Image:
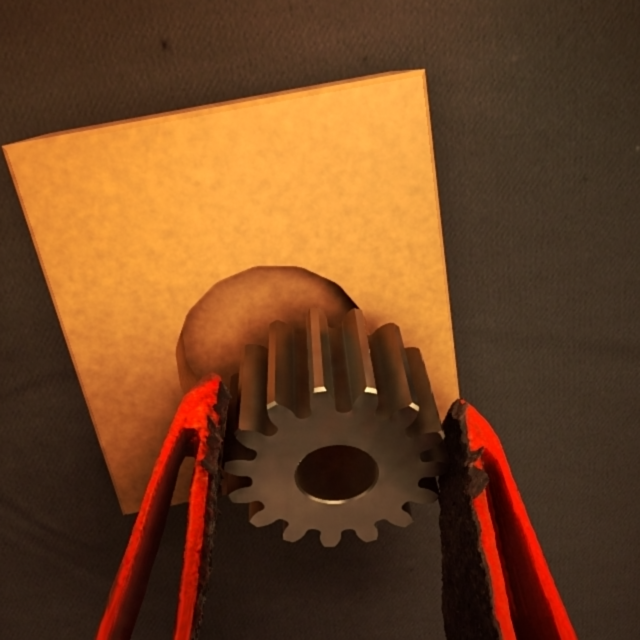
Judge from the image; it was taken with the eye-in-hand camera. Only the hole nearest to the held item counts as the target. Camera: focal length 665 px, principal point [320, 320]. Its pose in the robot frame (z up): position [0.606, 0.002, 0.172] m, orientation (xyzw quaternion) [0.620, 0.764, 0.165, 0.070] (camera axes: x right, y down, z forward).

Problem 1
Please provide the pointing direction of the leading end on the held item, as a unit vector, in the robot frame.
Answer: [-0.26, -0.01, -0.97]
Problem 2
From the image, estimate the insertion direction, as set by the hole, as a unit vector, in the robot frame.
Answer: [0.00, 0.00, -1.00]
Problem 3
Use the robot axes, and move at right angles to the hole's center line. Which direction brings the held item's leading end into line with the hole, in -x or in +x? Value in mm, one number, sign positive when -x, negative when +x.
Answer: 0.8
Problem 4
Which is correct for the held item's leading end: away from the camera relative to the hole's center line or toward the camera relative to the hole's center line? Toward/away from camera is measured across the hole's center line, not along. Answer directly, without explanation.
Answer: away
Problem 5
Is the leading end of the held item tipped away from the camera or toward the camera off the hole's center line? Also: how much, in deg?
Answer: toward, 14.0°
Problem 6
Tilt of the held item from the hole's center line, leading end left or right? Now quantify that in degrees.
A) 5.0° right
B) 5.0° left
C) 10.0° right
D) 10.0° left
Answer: A
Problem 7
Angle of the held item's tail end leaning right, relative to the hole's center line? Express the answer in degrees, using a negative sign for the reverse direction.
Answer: -5.0
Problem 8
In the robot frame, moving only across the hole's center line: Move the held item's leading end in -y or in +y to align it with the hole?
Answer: -y
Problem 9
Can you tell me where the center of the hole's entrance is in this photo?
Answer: [275, 360]
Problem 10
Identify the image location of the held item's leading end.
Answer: [329, 387]
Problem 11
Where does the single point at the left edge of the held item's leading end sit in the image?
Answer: [232, 399]
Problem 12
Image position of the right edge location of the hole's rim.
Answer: [372, 343]
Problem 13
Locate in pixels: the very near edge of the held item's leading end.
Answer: [314, 306]
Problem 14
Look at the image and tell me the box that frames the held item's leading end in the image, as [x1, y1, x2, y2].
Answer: [231, 306, 427, 456]
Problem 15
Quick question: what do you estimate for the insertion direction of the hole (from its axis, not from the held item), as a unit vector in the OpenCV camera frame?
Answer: [-0.10, -0.34, 0.94]
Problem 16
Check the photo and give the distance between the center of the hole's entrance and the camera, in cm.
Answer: 15.0 cm
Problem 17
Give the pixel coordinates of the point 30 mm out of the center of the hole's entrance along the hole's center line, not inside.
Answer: [281, 425]
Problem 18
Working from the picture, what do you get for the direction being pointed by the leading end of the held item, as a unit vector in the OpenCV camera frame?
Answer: [-0.04, -0.56, 0.82]
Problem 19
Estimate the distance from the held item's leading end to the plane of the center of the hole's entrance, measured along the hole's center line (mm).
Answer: 8.1 mm
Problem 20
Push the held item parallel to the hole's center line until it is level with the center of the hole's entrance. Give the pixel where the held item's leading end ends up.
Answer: [325, 372]
